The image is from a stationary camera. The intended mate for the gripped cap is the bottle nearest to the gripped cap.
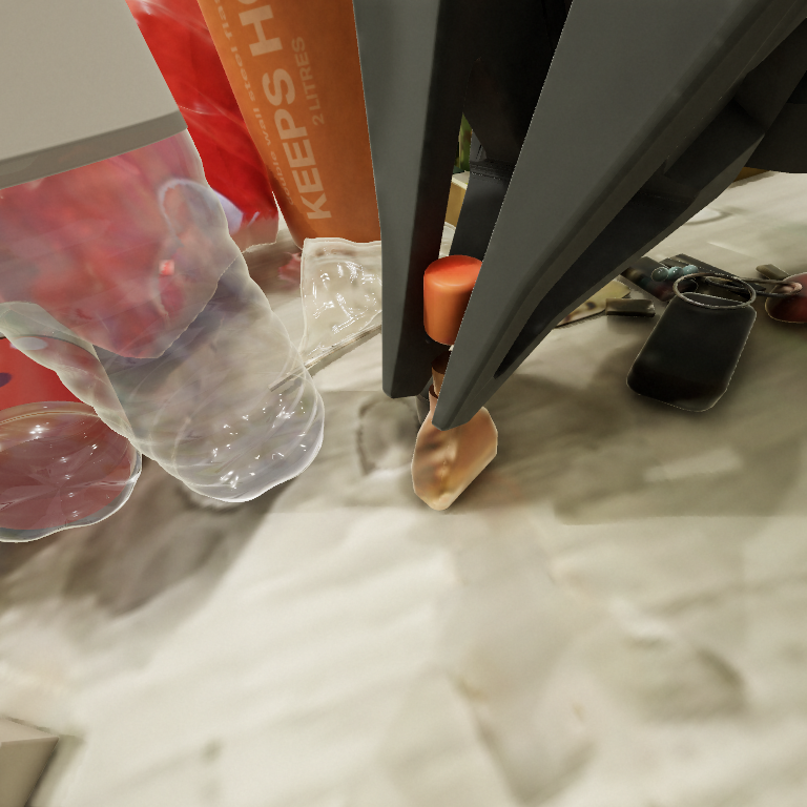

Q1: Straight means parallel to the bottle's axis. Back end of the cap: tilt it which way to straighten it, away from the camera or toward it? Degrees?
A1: Away from the camera, 4°

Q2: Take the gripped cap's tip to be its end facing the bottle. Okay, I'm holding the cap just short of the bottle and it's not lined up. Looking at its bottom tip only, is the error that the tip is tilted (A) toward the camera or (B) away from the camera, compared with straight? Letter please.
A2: B

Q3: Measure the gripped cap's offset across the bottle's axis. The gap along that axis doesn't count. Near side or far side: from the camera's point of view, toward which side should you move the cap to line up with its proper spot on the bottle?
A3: Far side

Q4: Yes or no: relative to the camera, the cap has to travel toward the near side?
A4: No

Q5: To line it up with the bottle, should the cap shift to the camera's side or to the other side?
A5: the other side

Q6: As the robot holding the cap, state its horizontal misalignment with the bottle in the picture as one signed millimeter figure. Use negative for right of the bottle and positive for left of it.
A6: -1 mm

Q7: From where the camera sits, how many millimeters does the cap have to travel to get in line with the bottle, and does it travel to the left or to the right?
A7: 1 mm, to the left

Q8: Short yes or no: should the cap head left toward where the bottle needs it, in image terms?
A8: Yes

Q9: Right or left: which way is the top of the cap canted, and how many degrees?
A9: Right, 4 degrees

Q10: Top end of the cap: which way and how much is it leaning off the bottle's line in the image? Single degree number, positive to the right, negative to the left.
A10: 4°
